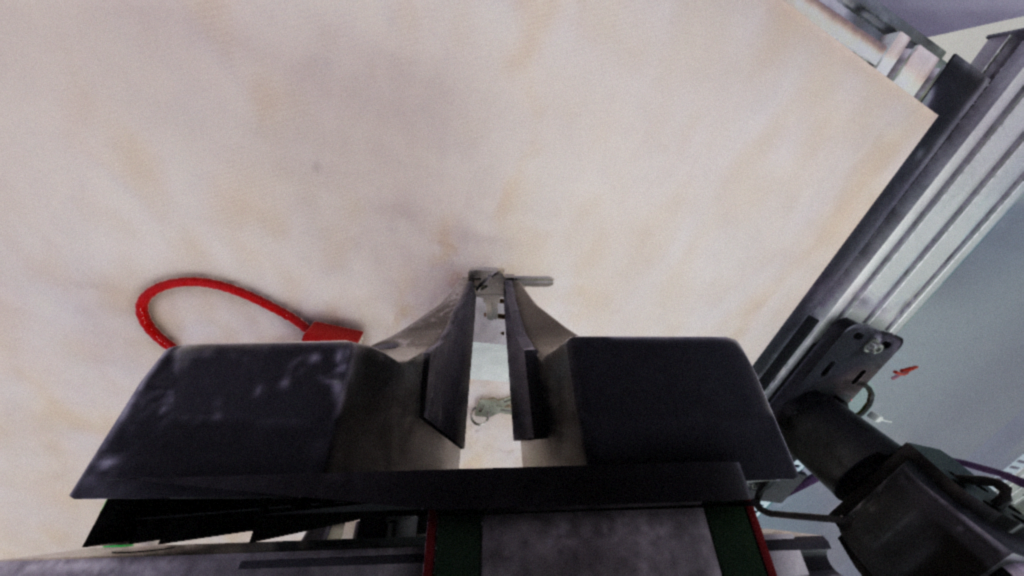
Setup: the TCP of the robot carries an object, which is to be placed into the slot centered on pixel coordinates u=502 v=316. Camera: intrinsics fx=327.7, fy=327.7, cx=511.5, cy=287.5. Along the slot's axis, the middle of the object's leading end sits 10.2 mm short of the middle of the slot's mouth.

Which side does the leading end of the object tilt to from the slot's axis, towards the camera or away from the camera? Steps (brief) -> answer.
Leading end at x=492, y=319
30 mm back along its center line: x=490, y=287
If it were straight, that would be at x=504, y=281
The difference has a component of 8.3 px towards the camera
At about 1.57 px/mm, that's 8.3 / 1.57 = 5.3 mm
Its back end leans asin(5.3 / 30) = 10° that way, so its leading end points away from the camera
Final answer: away
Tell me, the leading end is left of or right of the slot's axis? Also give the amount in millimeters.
4.8 mm left
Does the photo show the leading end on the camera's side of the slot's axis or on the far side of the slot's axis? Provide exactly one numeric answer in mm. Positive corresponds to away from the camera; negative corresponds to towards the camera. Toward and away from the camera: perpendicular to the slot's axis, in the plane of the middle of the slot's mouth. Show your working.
Leading end at x=492, y=319, slot at x=502, y=316
Gap along the axis ≈ 10.2 mm
Pushed straight in, it lands at x=489, y=330
Its miss has a component of 16.9 px towards the camera
Scale that way ≈ 1.41 px/mm
Offset = 16.9 / 1.41 = 12.0 mm
Final answer: -12.0
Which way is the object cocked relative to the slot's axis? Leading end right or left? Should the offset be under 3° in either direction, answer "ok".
right
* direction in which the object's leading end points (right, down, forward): [-0.03, 0.56, 0.83]
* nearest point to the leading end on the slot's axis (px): x=506, y=305
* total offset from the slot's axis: 12.9 mm
